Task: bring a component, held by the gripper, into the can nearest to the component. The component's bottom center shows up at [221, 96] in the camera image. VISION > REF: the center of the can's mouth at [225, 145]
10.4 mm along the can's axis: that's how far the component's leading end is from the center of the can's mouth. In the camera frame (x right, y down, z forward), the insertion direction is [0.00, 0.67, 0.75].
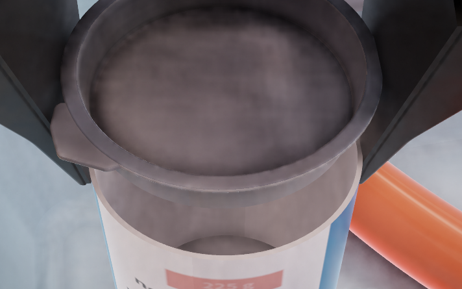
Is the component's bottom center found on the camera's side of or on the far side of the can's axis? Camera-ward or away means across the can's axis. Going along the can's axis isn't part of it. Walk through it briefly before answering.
Bottom at [221, 96], can at [225, 145]
Gap along the axis ≈ 10.4 mm
Pushed straight in, it lands at [221, 129]
Its miss has a component of 15.9 px away from the camera
Scale that way ≈ 3.14 px/mm
Offset = 15.9 / 3.14 = 5.1 mm
Answer: Far side
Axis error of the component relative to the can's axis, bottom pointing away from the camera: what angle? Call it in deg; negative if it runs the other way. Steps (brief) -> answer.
If it were straight, the component would be seen about 47° from end-on
It's seen about 42° from end-on
Its top leans 47 - 42 = 5° towards the camera, so its bottom points away from the camera
Answer: 5
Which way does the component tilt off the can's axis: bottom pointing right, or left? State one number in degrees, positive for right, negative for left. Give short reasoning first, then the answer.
Bottom at [221, 96]
10 mm back along its center line: [221, 64]
If it were straight, that would be at [221, 61]
The difference has a component of 0.2 px right
At about 4.77 px/mm, that's 0.2 / 4.77 = 0.0 mm
Its top leans asin(0.0 / 10) = 0° that way
Answer: 0
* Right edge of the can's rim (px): [357, 144]
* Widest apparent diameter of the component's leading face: 268 px
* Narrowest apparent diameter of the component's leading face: 200 px
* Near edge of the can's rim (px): [226, 256]
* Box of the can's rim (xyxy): [93, 60, 357, 255]
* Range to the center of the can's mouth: 15.3 cm
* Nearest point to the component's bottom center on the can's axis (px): [225, 112]
